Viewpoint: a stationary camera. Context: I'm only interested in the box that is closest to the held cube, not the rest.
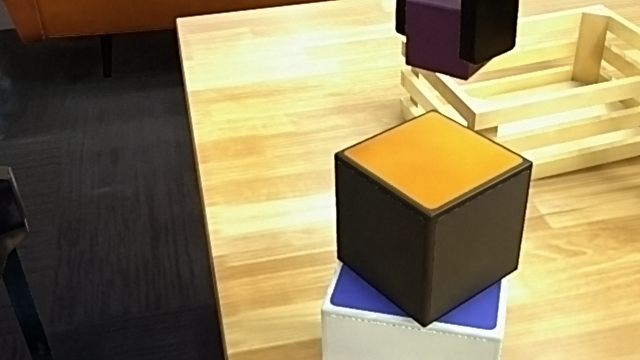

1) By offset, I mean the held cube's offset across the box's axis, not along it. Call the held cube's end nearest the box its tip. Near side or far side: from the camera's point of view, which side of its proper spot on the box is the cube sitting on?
Far side
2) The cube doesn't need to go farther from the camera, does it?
No, it doesn't.
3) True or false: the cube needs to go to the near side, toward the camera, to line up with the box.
True
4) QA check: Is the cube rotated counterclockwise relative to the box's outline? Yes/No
Yes
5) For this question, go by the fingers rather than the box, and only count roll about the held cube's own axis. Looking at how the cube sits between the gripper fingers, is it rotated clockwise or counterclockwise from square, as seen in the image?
Counterclockwise
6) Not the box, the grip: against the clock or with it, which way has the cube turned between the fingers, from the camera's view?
against
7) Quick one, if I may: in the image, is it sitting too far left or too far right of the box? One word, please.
right
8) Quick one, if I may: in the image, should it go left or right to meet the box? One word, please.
left
